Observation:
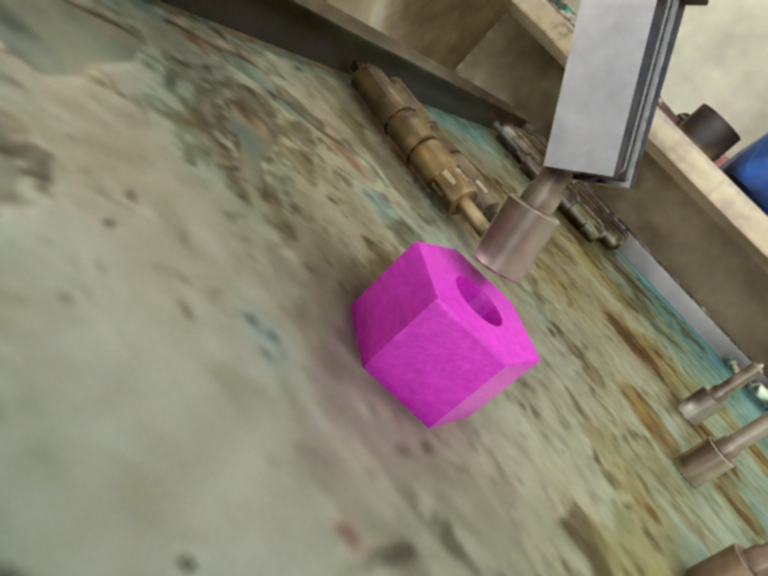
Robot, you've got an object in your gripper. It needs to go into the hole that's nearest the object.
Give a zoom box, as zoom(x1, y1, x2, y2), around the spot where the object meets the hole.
zoom(400, 130, 650, 380)
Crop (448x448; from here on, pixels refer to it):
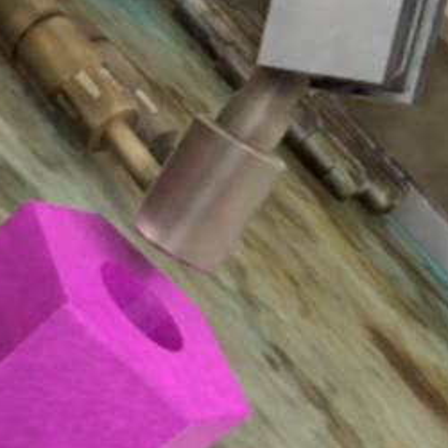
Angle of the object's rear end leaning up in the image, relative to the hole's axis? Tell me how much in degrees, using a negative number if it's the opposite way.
15
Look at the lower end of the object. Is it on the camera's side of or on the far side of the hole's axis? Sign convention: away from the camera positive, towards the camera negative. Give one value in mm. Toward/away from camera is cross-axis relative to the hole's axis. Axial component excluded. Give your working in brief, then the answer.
Leading end at [172, 247], hole at [142, 306]
Gap along the axis ≈ 5.7 mm
Pushed straight in, it lands at [142, 274]
Its miss has a component of 21.8 px away from the camera
Scale that way ≈ 2.23 px/mm
Offset = 21.8 / 2.23 = 9.8 mm
Answer: 9.8
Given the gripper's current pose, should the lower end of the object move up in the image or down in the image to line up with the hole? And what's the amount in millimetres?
3.1 mm down
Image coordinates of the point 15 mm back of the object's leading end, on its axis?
[232, 153]
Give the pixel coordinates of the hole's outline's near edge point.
[128, 319]
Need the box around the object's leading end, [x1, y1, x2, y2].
[129, 219, 216, 275]
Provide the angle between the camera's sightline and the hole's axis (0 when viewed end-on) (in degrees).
72
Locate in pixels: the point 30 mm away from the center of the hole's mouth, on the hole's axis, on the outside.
[321, 147]
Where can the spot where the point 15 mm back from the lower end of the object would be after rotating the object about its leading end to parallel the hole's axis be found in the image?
[255, 172]
